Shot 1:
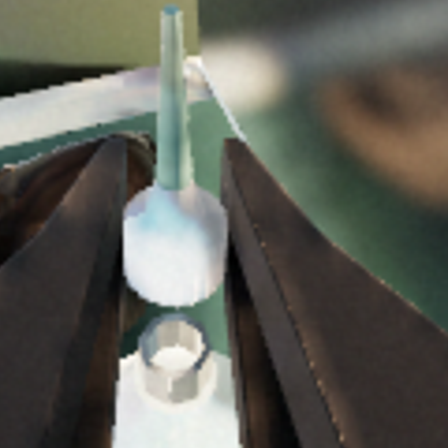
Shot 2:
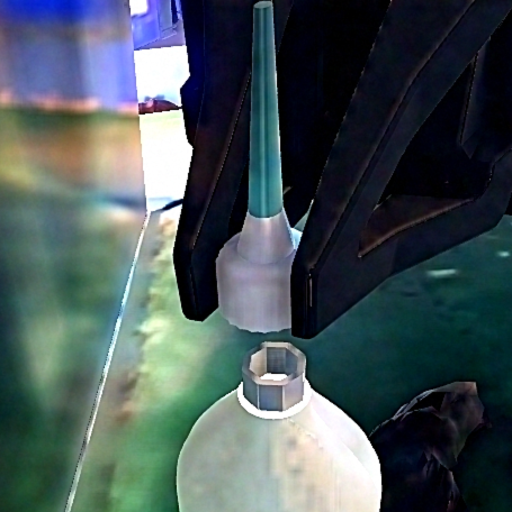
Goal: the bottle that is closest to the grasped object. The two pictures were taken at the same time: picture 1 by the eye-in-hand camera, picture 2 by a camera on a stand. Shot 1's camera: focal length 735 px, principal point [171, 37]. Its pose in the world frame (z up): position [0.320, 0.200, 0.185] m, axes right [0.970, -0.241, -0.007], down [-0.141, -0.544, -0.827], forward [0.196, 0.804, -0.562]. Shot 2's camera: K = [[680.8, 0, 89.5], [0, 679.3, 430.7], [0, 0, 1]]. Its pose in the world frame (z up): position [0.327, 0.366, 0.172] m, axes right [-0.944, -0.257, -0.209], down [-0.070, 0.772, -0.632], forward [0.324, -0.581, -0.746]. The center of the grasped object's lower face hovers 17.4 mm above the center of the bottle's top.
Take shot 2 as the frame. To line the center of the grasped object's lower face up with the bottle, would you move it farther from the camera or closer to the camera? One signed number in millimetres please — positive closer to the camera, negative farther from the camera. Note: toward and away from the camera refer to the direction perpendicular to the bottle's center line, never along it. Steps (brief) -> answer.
Shot 2: leading end at [266, 302], bottle at [273, 362]
Shot 1: leading end at [175, 263], bottle at [174, 344]
Let g be the gap along the axis, d the offset away from shot 2's camera, and s the offset to the right in shot 2
s ≈ -1.1 mm
In shot 2 it looks 10.5 mm out along the axis: 0.7 g + 0.71 d = 10.5
In shot 1 it looks 11.8 mm out along the axis: 0.55 g - 0.79 d - 0.29 s = 11.8
Solving: g = 17.4 mm, d = -2.4 mm
Final answer: -2.4
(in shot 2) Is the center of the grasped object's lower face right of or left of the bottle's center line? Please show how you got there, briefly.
Leading end at [266, 302], bottle at [273, 362]
Gap along the axis ≈ 17.4 mm
Pushed straight on, it lands at [267, 372]
Its miss has a component of 5.9 px left
Scale that way ≈ 5.38 px/mm
Offset = 5.9 / 5.38 = 1.1 mm
Final answer: Left
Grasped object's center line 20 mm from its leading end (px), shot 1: [173, 170]
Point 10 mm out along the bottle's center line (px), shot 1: [174, 307]
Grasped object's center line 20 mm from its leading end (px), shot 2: [265, 199]
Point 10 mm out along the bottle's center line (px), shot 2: [273, 324]
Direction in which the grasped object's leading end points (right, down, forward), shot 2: [0.20, 0.63, 0.75]
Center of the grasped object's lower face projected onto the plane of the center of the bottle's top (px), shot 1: [175, 330]
